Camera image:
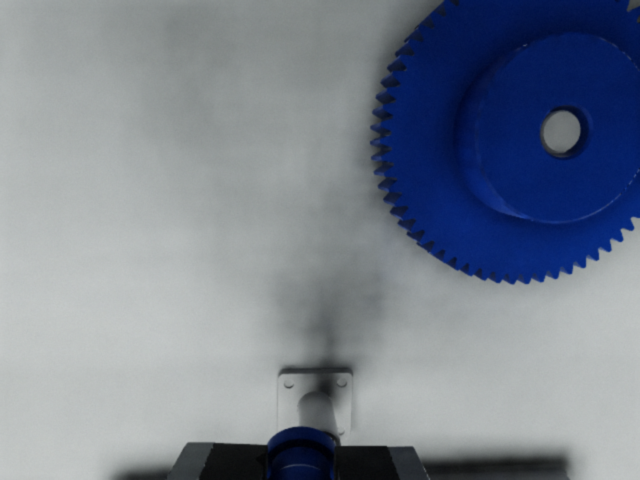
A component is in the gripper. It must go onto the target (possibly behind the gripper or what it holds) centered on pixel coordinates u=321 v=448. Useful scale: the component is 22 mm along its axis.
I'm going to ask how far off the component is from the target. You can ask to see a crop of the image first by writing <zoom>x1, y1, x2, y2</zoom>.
<zoom>230, 360, 350, 480</zoom>
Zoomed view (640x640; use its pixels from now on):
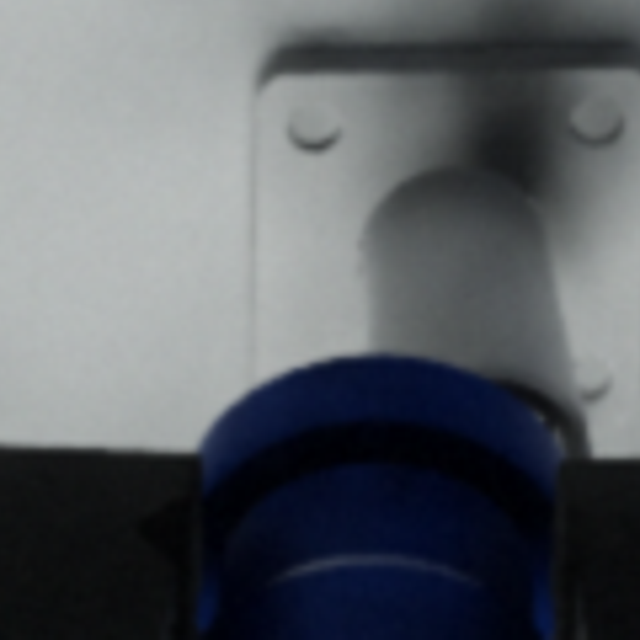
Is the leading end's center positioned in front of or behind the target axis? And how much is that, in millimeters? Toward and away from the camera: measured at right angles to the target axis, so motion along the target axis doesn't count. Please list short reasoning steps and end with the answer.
Leading end at [379, 499], target at [485, 471]
Gap along the axis ≈ 1.4 mm
Pushed straight on, it lands at [377, 475]
Its miss has a component of 10.4 px toward the viewer
Scale that way ≈ 23.69 px/mm
Offset = 10.4 / 23.69 = 0.4 mm
So: 0.4 mm in front
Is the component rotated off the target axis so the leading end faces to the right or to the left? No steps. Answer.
right
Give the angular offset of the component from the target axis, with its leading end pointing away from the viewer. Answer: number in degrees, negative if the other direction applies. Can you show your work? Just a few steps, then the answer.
If it were straight, the component would be seen about 36° from end-on
It's seen about 46° from end-on
Its rear end leans 46 - 36 = 10° away from the viewer, so its leading end points toward the viewer
So: -10
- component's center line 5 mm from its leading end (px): [375, 612]
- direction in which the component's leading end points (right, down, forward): [-0.01, -0.35, 0.94]
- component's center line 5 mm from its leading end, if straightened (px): [386, 591]
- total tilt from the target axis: 11 degrees
